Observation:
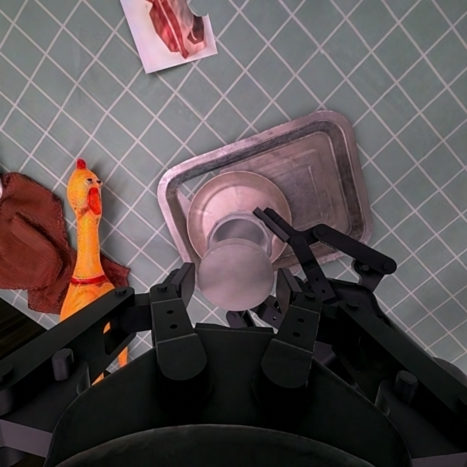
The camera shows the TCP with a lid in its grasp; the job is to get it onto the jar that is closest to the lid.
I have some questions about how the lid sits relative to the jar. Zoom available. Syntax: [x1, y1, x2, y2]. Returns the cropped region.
[170, 200, 350, 380]
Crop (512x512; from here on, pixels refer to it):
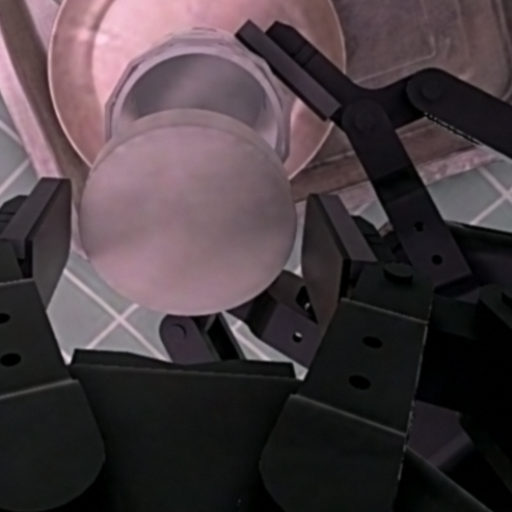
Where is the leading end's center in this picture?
(194, 207)
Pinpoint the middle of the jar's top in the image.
(197, 131)
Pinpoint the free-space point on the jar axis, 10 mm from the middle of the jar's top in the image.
(197, 142)
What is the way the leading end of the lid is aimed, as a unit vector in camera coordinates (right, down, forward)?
[0.04, -0.35, 0.94]
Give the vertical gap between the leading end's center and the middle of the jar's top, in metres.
0.0070
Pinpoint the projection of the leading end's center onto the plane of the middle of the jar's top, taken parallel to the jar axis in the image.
(194, 197)
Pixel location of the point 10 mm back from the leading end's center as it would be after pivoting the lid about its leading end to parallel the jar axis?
(194, 223)
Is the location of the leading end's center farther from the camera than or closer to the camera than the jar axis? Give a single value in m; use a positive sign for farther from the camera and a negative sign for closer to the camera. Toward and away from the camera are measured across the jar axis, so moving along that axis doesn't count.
0.0184
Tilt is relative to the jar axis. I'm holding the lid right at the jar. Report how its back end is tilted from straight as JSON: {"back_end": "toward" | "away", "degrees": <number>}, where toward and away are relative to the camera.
{"back_end": "away", "degrees": 7.9}
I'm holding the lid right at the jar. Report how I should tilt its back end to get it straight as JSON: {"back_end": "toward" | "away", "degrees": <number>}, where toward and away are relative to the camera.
{"back_end": "toward", "degrees": 7.9}
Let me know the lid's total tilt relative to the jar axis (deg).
8.0
